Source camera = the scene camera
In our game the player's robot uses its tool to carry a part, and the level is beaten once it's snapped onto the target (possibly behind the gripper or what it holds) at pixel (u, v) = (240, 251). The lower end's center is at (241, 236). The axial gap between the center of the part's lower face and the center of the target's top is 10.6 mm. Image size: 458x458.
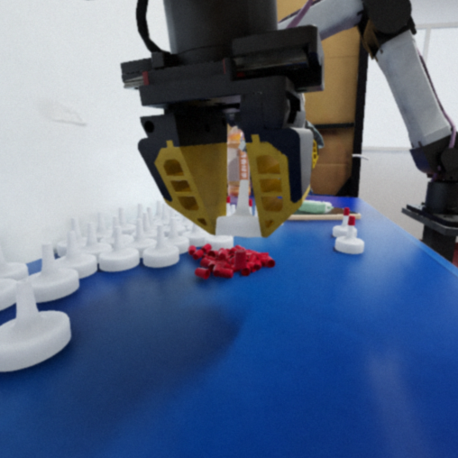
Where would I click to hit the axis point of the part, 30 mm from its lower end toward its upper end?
(243, 189)

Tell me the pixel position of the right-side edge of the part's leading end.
(266, 237)

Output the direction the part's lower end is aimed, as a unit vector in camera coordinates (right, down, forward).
[-0.05, 0.99, -0.09]

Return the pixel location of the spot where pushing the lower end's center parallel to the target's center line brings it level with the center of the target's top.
(241, 252)

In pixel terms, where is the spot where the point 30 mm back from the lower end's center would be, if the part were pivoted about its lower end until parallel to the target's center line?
(242, 188)

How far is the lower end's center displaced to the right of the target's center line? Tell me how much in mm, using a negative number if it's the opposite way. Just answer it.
0.3

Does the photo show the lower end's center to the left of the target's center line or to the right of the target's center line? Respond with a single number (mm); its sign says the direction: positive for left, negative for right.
-0.3

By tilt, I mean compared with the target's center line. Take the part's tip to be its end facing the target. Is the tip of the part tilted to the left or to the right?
The tip is tilted to the left.

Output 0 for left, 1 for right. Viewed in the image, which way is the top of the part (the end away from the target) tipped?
1

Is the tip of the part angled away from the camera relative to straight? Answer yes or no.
no

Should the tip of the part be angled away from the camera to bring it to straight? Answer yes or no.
yes
